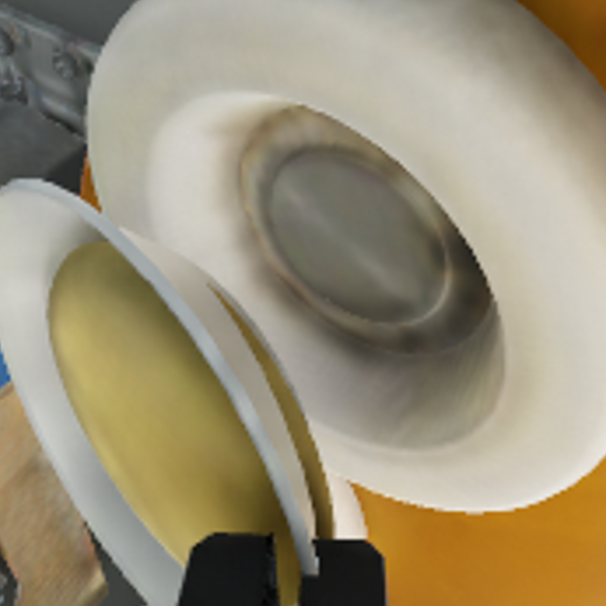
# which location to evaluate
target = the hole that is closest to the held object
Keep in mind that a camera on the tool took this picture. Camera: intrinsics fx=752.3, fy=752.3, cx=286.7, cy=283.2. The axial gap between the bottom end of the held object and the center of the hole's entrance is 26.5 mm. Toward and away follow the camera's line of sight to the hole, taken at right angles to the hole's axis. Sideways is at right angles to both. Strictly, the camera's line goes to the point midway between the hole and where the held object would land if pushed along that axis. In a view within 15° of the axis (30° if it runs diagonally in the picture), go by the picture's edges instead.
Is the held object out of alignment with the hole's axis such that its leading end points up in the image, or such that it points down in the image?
Down
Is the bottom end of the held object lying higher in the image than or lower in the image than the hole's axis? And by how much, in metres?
0.0004 m lower
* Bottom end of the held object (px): [205, 394]
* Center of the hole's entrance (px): [306, 292]
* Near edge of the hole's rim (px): [420, 182]
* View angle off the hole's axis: 55°
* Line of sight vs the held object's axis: 65°
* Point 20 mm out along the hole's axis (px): [230, 366]
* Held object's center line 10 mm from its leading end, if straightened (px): [157, 440]
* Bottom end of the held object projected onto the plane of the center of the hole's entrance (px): [310, 292]
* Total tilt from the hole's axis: 12°
